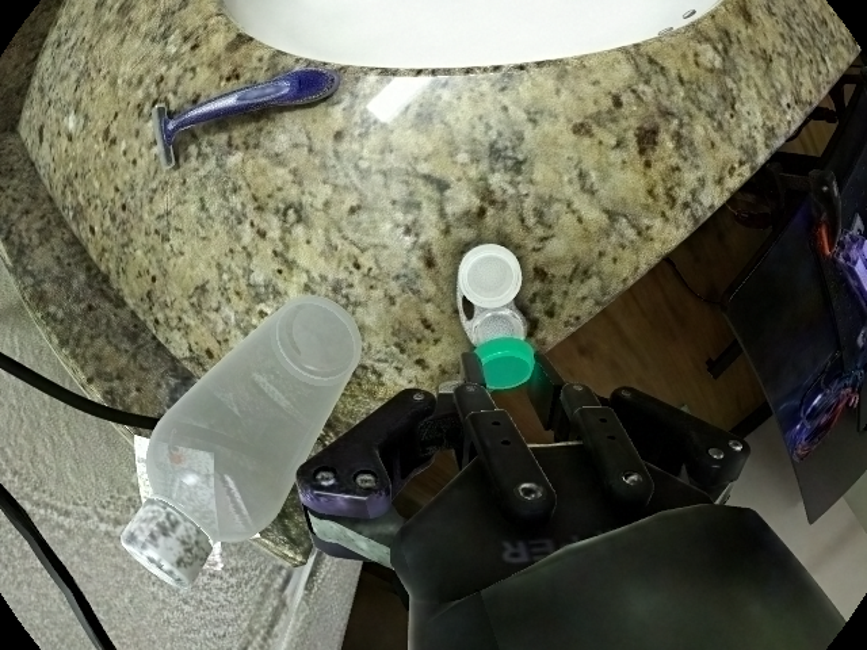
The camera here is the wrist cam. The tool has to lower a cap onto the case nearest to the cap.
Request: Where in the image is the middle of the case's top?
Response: (498, 335)
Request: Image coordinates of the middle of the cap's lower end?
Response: (502, 358)
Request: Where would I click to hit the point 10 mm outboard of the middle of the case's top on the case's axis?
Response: (500, 344)
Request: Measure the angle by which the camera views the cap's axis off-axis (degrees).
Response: 52°
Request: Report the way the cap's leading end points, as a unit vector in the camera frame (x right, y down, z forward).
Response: [0.01, -0.72, 0.70]
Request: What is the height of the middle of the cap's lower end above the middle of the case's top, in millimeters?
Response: 16.7 mm
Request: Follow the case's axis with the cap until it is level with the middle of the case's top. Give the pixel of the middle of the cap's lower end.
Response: (499, 341)
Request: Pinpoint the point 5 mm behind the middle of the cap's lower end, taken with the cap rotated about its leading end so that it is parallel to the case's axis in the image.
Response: (503, 363)
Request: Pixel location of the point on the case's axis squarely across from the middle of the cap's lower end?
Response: (501, 351)
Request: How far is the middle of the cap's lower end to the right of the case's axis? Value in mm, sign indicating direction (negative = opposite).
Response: 0.0
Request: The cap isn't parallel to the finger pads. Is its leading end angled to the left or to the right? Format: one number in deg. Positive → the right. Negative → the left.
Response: 0
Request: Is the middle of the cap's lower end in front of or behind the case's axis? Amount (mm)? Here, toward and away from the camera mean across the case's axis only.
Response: Behind, 3.8 mm
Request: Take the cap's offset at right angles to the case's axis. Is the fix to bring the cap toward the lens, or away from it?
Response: Toward the lens, 3.8 mm.
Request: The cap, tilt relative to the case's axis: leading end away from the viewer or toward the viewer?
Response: Toward
